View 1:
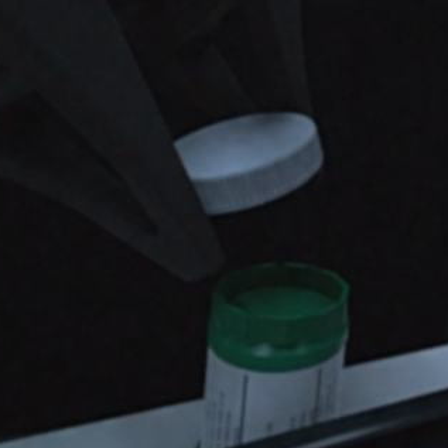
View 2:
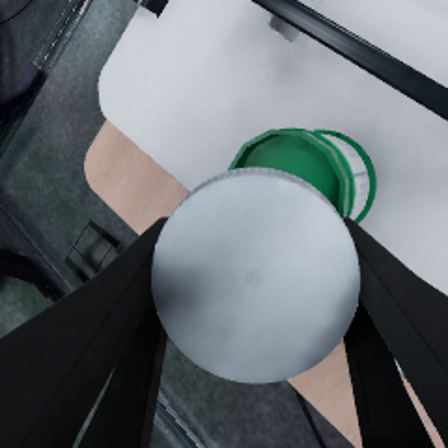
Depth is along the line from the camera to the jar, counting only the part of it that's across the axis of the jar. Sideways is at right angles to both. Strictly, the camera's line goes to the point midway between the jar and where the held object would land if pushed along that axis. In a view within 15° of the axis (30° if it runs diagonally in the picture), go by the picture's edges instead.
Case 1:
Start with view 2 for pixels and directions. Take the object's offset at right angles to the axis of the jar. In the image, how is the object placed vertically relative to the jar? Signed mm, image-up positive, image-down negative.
-13.0 mm
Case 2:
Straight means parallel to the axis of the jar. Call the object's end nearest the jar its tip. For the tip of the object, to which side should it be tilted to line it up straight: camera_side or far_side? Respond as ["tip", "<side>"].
["tip", "camera_side"]
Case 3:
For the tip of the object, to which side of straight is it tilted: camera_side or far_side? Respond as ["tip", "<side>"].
["tip", "far_side"]
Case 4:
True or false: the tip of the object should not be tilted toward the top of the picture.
True
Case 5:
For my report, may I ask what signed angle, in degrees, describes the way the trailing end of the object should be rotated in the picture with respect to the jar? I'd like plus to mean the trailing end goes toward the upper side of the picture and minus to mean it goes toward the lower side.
+13°
